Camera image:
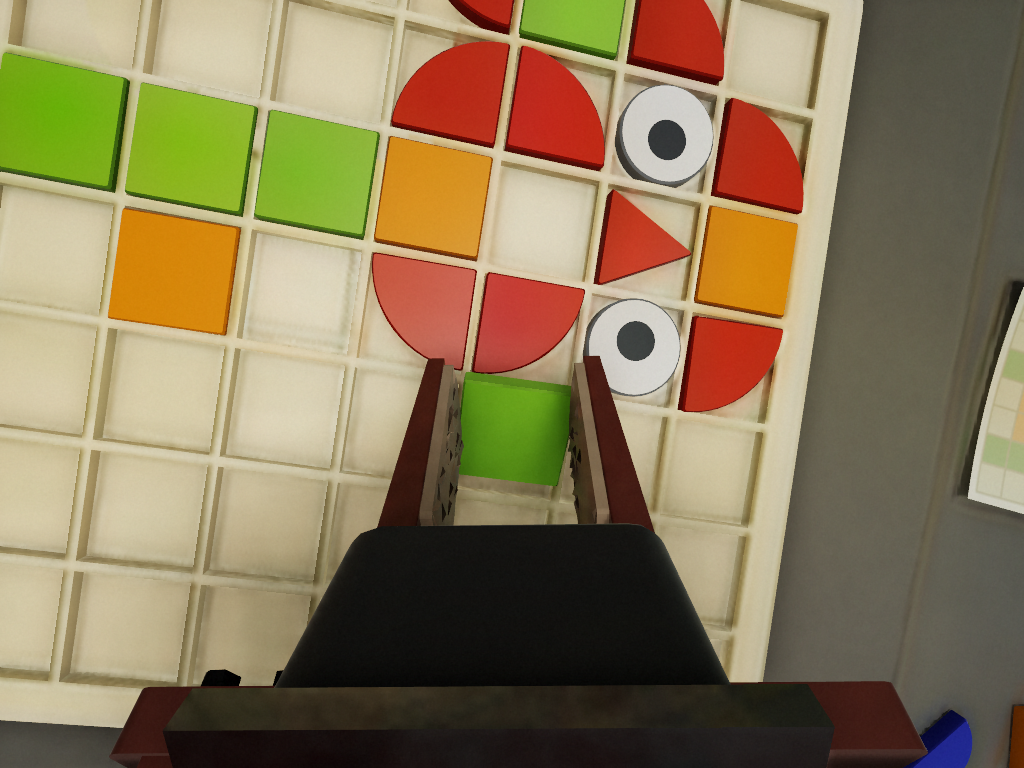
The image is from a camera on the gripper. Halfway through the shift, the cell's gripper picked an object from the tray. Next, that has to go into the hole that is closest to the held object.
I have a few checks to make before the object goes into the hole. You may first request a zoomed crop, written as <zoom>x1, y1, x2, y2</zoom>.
<zoom>380, 290, 630, 540</zoom>
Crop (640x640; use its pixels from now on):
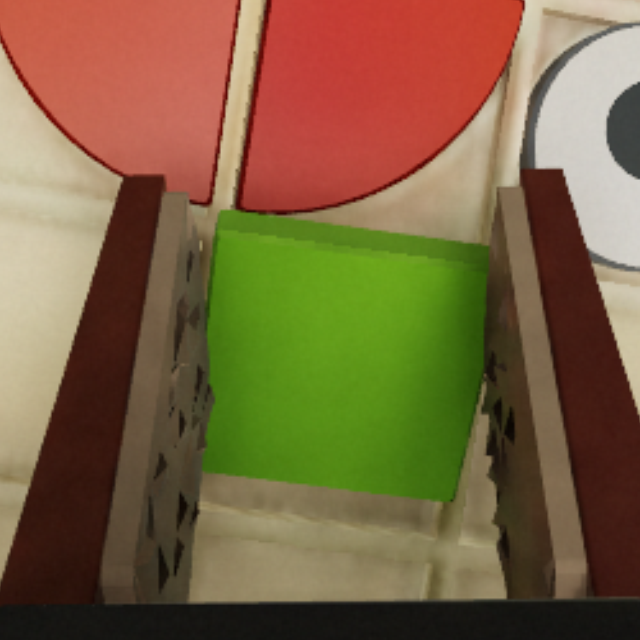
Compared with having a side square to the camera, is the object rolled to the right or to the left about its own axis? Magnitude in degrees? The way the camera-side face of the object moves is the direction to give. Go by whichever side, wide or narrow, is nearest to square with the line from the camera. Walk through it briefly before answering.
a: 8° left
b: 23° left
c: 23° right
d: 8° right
Across its leading end, its midline runs from x=203, y=332 to x=476, y=368
Square to the camera, that would run from x=203, y=348 to x=479, y=351
So it's rolled about 8° to the right
Answer: d
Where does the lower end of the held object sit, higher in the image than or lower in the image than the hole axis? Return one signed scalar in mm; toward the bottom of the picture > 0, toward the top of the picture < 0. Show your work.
Leading end at x=341, y=350, hole at x=332, y=394
Gap along the axis ≈ 8.9 mm
Pushed straight in, it lands at x=330, y=340
Its miss has a component of 54.2 px toward the top of the picture
Scale that way ≈ 9.84 px/mm
Offset = 54.2 / 9.84 = 5.5 mm
Answer: -5.5
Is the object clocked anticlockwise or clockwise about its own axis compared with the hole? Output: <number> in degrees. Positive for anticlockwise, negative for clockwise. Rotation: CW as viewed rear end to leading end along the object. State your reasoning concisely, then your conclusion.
Across its leading end, its midline runs from x=203, y=332 to x=476, y=368
Matched to the hole, that would run from x=204, y=327 to x=475, y=372
So it's rolled about 2° anticlockwise
Answer: 2
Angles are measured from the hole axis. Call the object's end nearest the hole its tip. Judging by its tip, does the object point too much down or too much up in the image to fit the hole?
up
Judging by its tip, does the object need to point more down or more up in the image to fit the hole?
down
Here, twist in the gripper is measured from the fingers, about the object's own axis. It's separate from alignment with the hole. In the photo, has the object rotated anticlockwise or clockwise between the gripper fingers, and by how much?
It has rotated 10° clockwise between the fingers.
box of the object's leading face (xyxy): [190, 208, 505, 477]
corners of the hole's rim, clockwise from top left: x=224, y=243, x=478, y=283, x=437, y=542, x=182, y=509
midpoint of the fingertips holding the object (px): x=344, y=281
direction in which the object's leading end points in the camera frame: [0.01, -0.46, 0.89]
